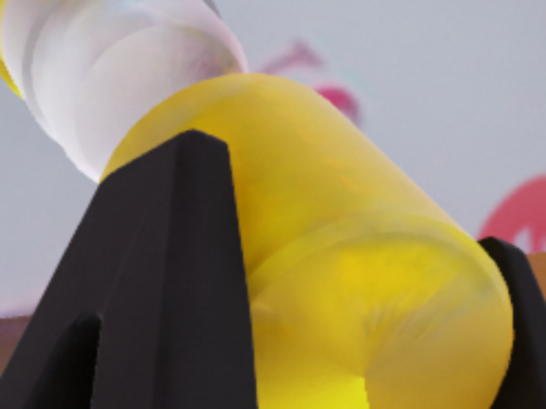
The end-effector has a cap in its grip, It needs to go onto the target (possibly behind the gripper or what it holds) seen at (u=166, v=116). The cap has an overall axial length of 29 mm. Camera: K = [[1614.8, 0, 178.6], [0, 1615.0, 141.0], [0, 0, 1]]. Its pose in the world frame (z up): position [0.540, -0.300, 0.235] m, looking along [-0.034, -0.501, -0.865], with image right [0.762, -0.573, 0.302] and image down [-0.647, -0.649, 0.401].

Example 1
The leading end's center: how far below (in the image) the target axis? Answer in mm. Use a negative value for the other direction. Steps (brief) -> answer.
Leading end at [230, 207], target at [166, 116]
Gap along the axis ≈ 16.8 mm
Pushed straight on, it lands at [174, 133]
Its miss has a component of 18.1 px toward the bottom of the picture
Scale that way ≈ 9.31 px/mm
Offset = 18.1 / 9.31 = 1.9 mm
=> 1.9
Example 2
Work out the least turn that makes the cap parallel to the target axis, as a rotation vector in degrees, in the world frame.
[0, -1, 0]
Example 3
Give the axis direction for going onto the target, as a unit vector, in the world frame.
[0.00, 0.00, -1.00]
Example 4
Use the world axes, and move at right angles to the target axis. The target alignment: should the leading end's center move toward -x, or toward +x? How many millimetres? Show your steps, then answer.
Move to the right ≈ -0.8 mm, along [0.80, -0.60, 0.00]
Move toward the bottom of the picture ≈ -1.9 mm, along [-0.60, -0.80, 0.00]
x: -0.8 × 0.8 + -1.9 × -0.6 = 0.5 mm
=> 0.5 mm +x
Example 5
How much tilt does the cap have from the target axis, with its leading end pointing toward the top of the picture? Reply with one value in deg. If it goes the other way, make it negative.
0
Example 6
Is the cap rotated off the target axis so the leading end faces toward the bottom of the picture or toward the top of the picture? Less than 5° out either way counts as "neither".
neither
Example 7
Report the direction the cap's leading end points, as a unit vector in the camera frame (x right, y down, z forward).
[-0.31, -0.39, 0.87]
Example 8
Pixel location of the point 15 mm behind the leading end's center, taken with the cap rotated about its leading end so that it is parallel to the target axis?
[291, 288]
